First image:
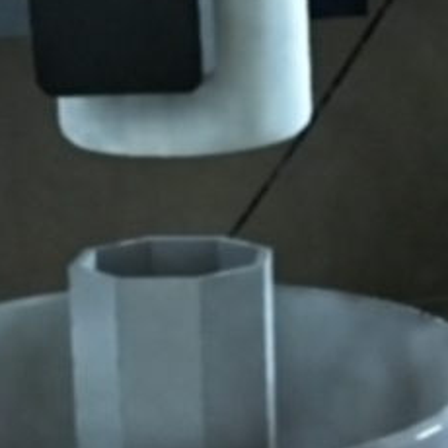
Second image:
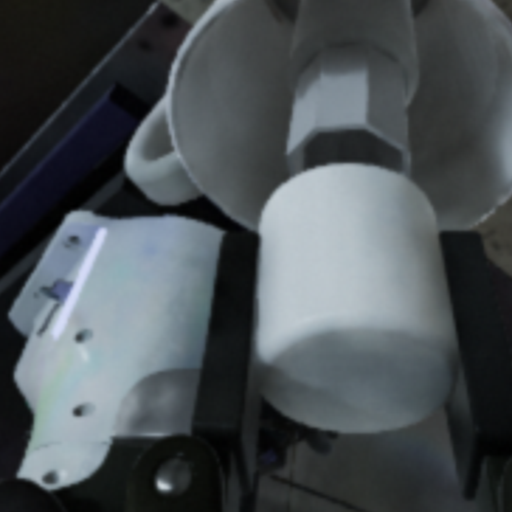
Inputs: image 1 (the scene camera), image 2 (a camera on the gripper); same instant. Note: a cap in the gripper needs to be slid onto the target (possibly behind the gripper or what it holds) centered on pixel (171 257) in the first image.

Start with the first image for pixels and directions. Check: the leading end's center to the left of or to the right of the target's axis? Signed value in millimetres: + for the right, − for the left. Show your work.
Leading end at [186, 131], target at [171, 257]
Gap along the axis ≈ 17.8 mm
Pushed straight on, it lands at [191, 257]
Its miss has a component of 19.8 px to the right
Scale that way ≈ 7.18 px/mm
Offset = 19.8 / 7.18 = 2.8 mm
Answer: 2.8
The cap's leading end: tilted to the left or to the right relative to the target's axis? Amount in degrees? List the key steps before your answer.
Leading end at [186, 131]
10 mm back along its center line: [183, 59]
If it were straight, that would be at [184, 58]
The difference has a component of 1.3 px to the left
At about 7.37 px/mm, that's 1.3 / 7.37 = 0.2 mm
Its back end leans asin(0.2 / 10) = 1° that way, so its leading end points to the right
Answer: right, 1°
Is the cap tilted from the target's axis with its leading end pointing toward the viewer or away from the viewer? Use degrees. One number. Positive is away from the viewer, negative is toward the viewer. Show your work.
If it were straight, the cap would be seen about 82° from end-on
It's seen about 78° from end-on
Its back end leans 82 - 78 = 4° toward the viewer, so its leading end points away from the viewer
Answer: 4
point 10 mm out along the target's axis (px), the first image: [168, 186]
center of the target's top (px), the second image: [348, 172]
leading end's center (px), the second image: [346, 222]
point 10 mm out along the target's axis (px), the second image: [347, 204]
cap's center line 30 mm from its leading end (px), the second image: [354, 360]
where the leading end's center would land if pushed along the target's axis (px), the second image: [349, 162]
